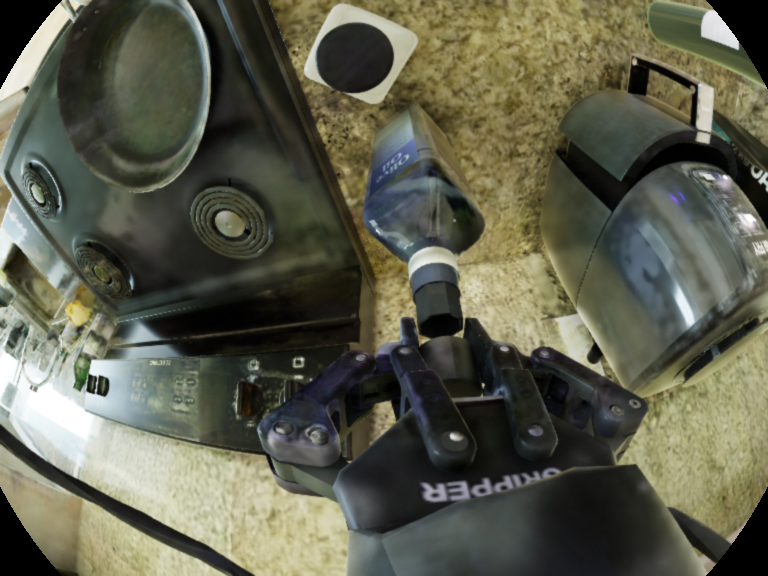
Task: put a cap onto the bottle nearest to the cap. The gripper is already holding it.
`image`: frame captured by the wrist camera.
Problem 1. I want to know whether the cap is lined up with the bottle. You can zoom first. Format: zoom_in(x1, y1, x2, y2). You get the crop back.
zoom_in(370, 300, 490, 420)
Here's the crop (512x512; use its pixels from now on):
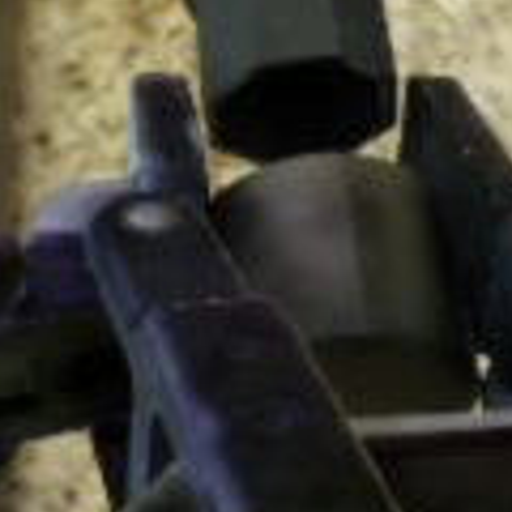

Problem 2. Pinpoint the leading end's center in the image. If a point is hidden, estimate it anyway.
(317, 240)

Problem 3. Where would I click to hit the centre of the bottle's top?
(301, 115)

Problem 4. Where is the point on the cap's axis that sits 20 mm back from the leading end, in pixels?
(335, 376)

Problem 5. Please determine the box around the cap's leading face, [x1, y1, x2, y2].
[186, 150, 445, 317]

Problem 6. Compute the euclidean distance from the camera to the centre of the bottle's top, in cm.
16.4 cm

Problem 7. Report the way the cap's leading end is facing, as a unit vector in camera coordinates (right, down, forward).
[0.03, -0.61, 0.79]

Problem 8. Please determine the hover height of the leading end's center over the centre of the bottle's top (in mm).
17.0 mm

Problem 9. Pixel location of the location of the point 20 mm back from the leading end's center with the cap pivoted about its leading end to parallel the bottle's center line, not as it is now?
(333, 391)

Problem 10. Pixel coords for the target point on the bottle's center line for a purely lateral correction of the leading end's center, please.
(315, 231)

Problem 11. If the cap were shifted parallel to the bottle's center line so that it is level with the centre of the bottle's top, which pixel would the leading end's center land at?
(303, 125)

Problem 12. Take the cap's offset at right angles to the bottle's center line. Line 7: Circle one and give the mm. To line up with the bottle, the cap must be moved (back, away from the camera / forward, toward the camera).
Forward, toward the camera, 2.4 mm

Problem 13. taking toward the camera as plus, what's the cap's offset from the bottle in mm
-2.4 mm

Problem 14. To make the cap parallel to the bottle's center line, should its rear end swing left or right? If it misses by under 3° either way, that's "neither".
neither

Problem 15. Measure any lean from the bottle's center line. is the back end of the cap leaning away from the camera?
no

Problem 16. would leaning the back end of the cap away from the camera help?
yes
